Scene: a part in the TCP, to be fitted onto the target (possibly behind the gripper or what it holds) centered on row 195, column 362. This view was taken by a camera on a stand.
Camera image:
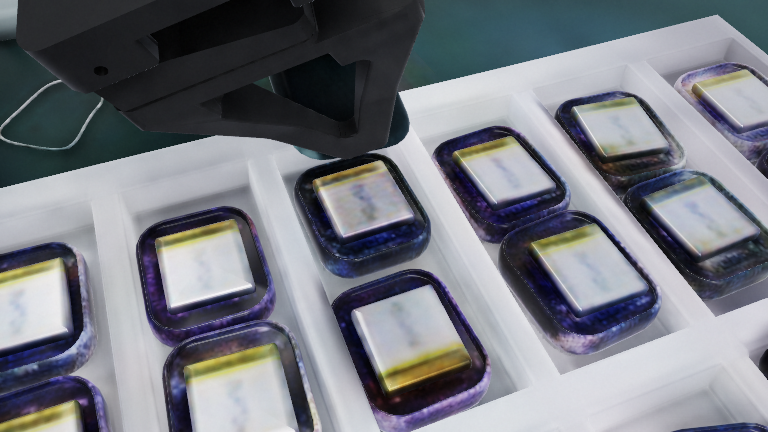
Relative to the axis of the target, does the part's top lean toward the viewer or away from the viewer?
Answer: Toward
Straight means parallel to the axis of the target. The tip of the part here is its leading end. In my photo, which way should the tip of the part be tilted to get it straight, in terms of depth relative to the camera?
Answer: Toward the camera
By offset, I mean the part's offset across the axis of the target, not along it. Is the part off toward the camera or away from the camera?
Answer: away from the camera
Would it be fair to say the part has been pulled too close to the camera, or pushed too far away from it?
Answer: pushed
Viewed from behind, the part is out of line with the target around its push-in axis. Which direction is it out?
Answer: Clockwise
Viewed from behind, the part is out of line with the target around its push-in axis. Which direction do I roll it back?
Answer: Counterclockwise
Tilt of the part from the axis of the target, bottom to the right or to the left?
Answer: Left
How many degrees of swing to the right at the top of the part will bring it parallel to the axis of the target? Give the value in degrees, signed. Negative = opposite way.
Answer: -6
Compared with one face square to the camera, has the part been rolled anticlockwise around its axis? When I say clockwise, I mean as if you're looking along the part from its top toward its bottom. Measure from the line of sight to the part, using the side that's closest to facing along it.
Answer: Yes
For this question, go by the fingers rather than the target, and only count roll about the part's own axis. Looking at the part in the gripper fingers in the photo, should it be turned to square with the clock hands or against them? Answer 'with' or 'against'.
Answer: with
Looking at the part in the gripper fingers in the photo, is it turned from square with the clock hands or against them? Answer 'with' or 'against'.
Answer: against
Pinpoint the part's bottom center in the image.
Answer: [337, 95]
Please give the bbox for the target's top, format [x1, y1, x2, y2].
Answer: [310, 157, 416, 237]
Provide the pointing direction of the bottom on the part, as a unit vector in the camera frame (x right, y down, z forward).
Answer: [-0.12, 0.50, 0.86]
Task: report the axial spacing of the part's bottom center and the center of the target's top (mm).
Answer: 32.2 mm
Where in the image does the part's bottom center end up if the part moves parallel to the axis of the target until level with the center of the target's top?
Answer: [341, 168]
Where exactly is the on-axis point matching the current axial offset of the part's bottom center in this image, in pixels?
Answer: [360, 122]
